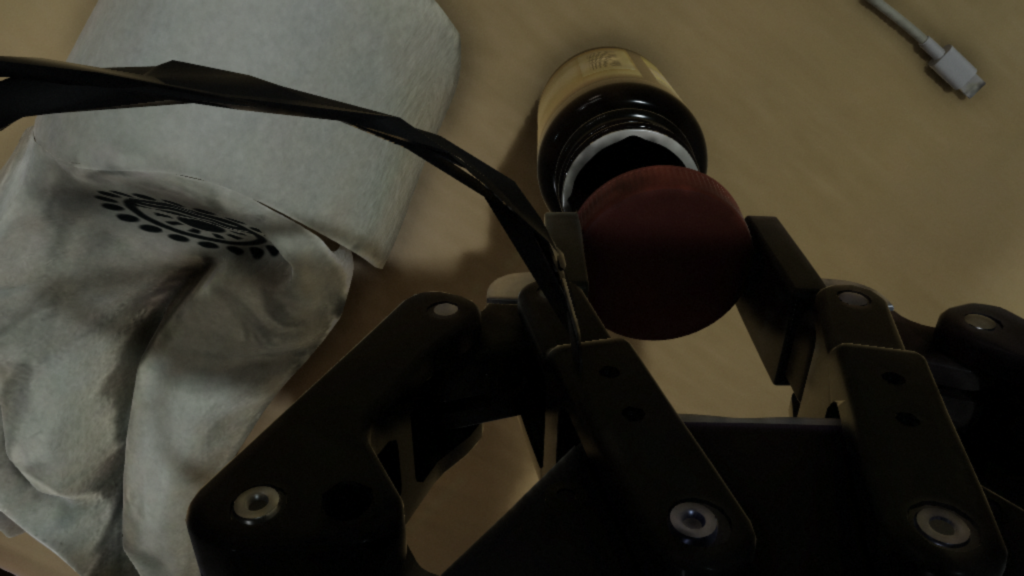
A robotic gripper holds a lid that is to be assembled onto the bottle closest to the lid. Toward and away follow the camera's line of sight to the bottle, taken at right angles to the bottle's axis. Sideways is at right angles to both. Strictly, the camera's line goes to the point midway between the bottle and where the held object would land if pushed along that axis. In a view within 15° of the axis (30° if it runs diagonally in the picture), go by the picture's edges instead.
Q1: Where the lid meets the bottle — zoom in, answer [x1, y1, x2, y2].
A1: [490, 50, 800, 360]
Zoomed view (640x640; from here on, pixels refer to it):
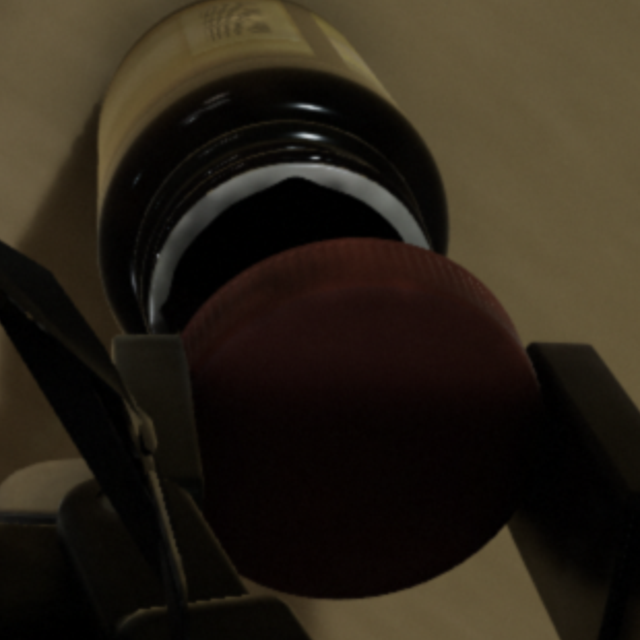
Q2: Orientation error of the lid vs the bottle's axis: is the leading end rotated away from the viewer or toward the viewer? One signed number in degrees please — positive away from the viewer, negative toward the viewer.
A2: -6
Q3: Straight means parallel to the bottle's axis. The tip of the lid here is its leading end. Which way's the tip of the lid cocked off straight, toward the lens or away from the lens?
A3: Toward
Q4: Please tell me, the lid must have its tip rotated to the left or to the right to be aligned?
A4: To the left.
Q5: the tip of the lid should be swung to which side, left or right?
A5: left
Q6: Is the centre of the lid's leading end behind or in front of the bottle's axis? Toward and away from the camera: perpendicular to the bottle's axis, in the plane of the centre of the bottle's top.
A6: behind
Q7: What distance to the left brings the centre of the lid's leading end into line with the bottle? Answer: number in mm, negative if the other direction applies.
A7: 2
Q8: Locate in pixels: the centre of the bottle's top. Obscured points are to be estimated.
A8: (292, 305)
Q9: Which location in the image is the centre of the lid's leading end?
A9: (340, 403)
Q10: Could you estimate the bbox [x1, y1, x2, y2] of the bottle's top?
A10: [148, 166, 435, 435]
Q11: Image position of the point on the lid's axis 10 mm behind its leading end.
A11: (353, 450)
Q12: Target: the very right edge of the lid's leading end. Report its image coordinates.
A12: (520, 346)
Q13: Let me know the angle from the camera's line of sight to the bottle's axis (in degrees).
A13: 21
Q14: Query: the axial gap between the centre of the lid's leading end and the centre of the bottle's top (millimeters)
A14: 16
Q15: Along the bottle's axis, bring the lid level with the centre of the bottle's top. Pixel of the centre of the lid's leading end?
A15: (321, 350)
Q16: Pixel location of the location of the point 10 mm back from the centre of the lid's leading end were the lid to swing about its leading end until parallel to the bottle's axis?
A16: (353, 441)
